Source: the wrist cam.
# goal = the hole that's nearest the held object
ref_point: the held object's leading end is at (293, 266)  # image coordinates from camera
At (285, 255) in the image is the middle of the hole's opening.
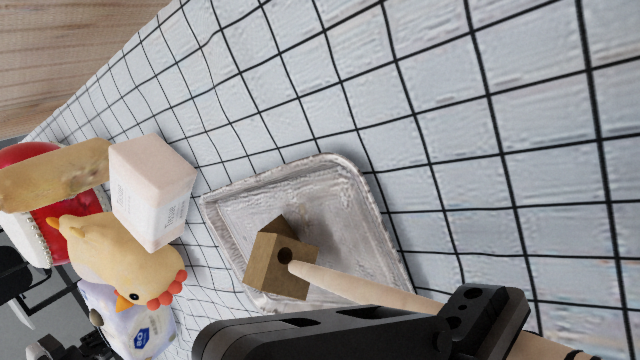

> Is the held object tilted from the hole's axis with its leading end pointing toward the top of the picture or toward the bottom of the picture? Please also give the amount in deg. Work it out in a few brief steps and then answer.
Leading end at (293, 266)
50 mm back along its center line: (319, 276)
If it were straight, that would be at (326, 275)
The difference has a component of 2.4 px toward the bottom of the picture
At about 1.42 px/mm, that's 2.4 / 1.42 = 1.7 mm
Its back end leans asin(1.7 / 50) = 2° that way, so its leading end points toward the top of the picture
=> 2 degrees up

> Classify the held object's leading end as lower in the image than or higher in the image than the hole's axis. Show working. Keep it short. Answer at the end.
Leading end at (293, 266), hole at (285, 255)
Gap along the axis ≈ 14.0 mm
Pushed straight in, it lands at (286, 264)
Its miss has a component of 8.4 px toward the bottom of the picture
Scale that way ≈ 1.16 px/mm
Offset = 8.4 / 1.16 = 7.2 mm
=> lower

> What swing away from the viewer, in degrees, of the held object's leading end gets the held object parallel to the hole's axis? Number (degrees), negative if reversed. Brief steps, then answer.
If it were straight, the held object would be seen about 30° from end-on
It's seen about 23° from end-on
Its back end leans 30 - 23 = 7° toward the viewer, so its leading end points away from the viewer
=> -7

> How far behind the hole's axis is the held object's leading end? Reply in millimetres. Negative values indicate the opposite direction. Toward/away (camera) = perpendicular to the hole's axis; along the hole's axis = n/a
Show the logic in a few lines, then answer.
Leading end at (293, 266), hole at (285, 255)
Gap along the axis ≈ 14.0 mm
Pushed straight in, it lands at (286, 264)
Its miss has a component of 3.3 px away from the viewer
Scale that way ≈ 0.99 px/mm
Offset = 3.3 / 0.99 = 3.3 mm
=> +3.3
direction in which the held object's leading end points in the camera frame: [-0.44, 0.09, 0.89]
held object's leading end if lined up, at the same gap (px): (292, 257)
